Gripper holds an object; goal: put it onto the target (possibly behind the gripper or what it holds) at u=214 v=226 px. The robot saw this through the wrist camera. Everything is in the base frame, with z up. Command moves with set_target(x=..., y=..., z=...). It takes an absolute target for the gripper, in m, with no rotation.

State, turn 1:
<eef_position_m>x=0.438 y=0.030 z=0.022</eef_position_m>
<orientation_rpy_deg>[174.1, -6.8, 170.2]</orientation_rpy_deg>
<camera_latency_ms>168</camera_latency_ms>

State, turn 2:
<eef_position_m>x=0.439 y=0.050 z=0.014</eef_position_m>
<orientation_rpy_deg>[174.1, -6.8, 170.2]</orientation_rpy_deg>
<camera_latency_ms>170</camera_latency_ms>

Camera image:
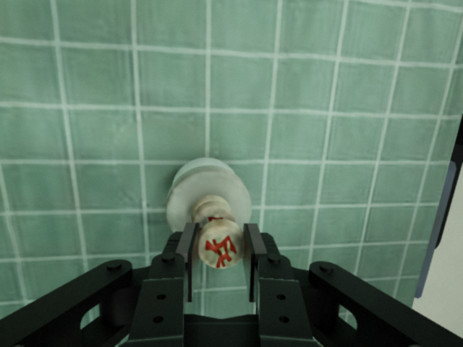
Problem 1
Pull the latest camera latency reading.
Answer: 170 ms

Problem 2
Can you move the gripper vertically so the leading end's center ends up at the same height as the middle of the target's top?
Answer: set_target(x=0.439, y=0.050, z=0.003)

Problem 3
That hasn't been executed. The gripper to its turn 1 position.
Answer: set_target(x=0.438, y=0.030, z=0.022)

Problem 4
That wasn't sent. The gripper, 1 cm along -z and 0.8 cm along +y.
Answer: set_target(x=0.439, y=0.058, z=0.004)
